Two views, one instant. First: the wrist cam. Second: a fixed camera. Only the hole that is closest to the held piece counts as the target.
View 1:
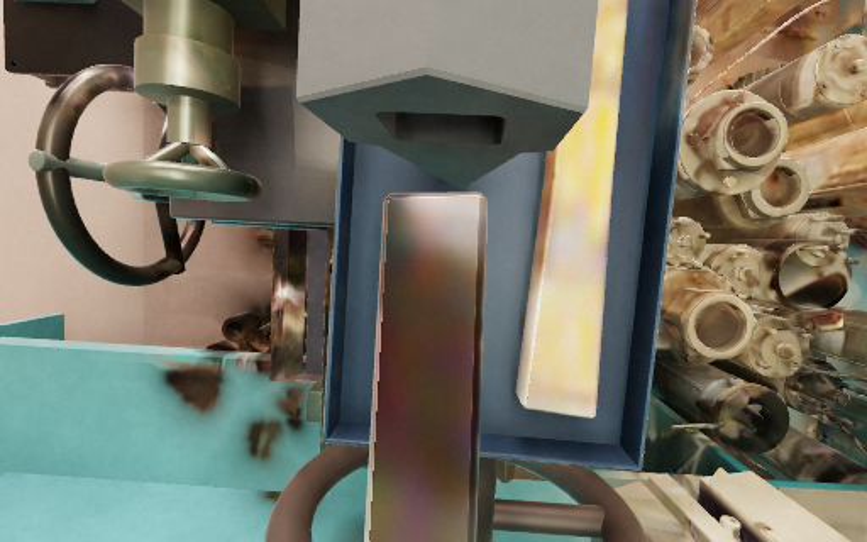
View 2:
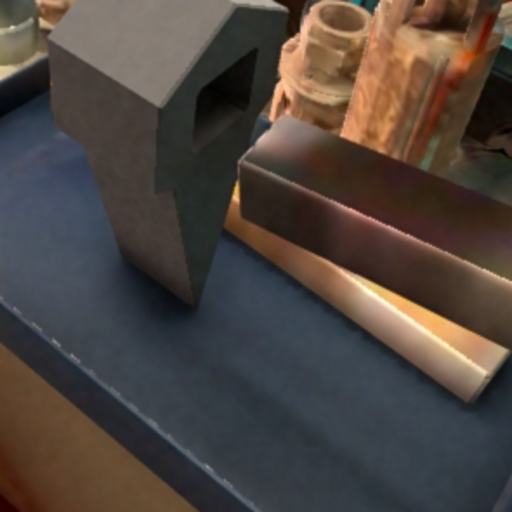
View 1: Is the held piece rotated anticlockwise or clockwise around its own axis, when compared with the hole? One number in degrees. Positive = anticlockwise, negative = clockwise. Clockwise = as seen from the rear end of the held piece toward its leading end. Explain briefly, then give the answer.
Across its leading end, its midline runs from (393, 200) to (487, 202)
Matched to the hole, that would run from (393, 199) to (487, 202)
So it's rolled about 2° anticlockwise
Answer: 2
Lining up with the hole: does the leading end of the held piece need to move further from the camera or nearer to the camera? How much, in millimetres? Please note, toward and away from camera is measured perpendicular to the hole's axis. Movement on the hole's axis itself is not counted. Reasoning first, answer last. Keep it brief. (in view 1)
View 1: leading end at (439, 201), hole at (443, 130)
View 2: leading end at (259, 163), hole at (224, 101)
Let g be the gap along the axis, d the offset away from view 1's camera, and s the offset to the right in view 1
s ≈ 0.2 mm
In view 1 it looks 11.8 mm out along the axis: 0.97 g + 0.25 d = 11.8
In view 2 it looks 6.7 mm across the axis (down is positive): 0.75 d - 0.66 s = 6.7
Solving: g = 9.8 mm, d = 9.1 mm
Answer: 9.1 mm nearer
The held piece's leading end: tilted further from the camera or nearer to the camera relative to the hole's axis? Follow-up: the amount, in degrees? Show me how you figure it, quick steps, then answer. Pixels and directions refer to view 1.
If it were straight, the held piece would be seen about 85° from end-on
It's seen about 76° from end-on
Its rear end leans 85 - 76 = 9° nearer to the camera, so its leading end points further from the camera
Answer: 9° further
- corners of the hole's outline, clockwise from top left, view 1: (372, 111), (507, 116), (500, 145), (395, 140)
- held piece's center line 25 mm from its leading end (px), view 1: (432, 344)
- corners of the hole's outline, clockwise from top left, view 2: (197, 91), (259, 43), (248, 109), (190, 157)
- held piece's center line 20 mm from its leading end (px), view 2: (353, 206)
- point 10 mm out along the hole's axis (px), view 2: (268, 127)
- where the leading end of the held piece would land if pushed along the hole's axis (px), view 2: (217, 138)
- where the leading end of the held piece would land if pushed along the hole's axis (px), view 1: (443, 144)
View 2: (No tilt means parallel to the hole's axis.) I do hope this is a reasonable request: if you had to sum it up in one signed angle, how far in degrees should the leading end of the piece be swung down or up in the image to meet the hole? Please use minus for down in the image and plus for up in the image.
+7°
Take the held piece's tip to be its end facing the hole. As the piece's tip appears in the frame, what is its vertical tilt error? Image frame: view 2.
Tip tilted down
